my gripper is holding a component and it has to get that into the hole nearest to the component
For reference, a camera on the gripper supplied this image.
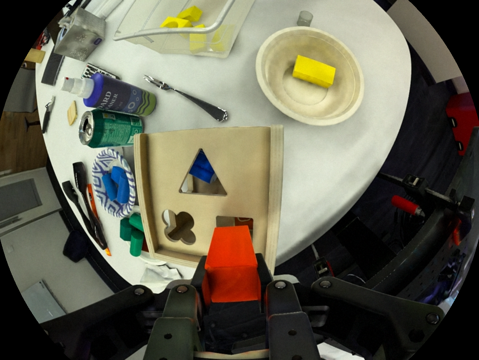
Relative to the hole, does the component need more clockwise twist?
Yes.
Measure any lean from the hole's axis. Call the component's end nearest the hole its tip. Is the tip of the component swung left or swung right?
It's swung left.
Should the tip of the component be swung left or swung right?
It should be swung right.
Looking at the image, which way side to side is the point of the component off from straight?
Left
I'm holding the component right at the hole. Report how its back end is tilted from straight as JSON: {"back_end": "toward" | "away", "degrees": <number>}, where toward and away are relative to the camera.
{"back_end": "toward", "degrees": 8.5}
